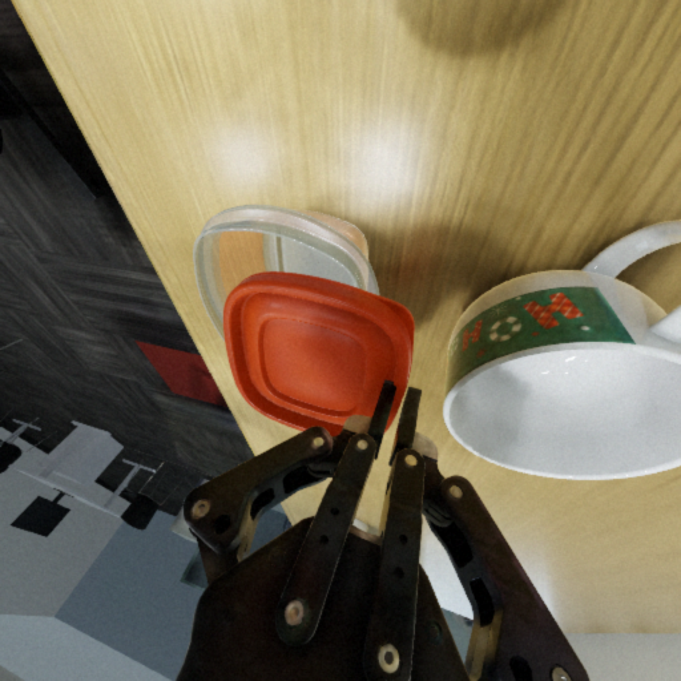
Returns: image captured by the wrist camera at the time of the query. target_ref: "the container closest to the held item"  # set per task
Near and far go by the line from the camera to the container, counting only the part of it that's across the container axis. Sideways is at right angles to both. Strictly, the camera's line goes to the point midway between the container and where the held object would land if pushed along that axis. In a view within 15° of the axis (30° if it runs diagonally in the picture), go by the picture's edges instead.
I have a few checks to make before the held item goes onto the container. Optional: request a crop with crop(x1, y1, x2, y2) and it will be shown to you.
crop(150, 160, 570, 580)
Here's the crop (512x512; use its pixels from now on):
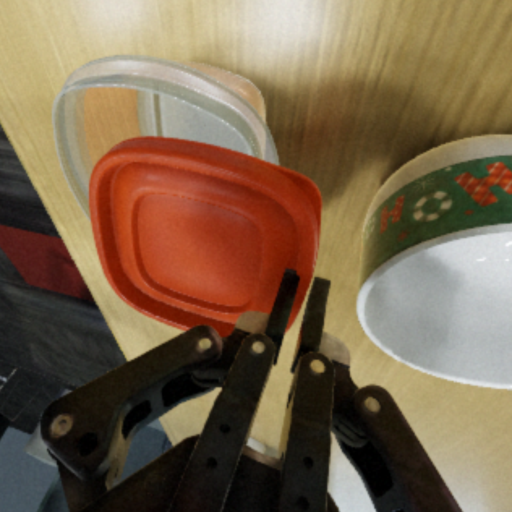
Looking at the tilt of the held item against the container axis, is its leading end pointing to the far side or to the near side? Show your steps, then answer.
Leading end at (204, 246)
10 mm back along its center line: (196, 258)
If it were straight, that would be at (197, 260)
The difference has a component of 1.7 px to the near side
At about 1.2 px/mm, that's 1.7 / 1.2 = 1.4 mm
Its rear end leans asin(1.4 / 10) = 8° that way, so its leading end points to the far side
So: Far side
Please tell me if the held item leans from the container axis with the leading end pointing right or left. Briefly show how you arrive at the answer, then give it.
Leading end at (204, 246)
10 mm back along its center line: (196, 258)
If it were straight, that would be at (197, 260)
The difference has a component of 1.7 px left
At about 2.03 px/mm, that's 1.7 / 2.03 = 0.8 mm
Its rear end leans asin(0.8 / 10) = 5° that way, so its leading end points right
So: Right
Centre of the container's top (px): (155, 194)
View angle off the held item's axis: 44°
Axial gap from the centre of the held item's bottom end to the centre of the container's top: 12.0 mm
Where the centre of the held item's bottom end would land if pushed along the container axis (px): (212, 230)
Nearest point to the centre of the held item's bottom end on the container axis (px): (144, 209)
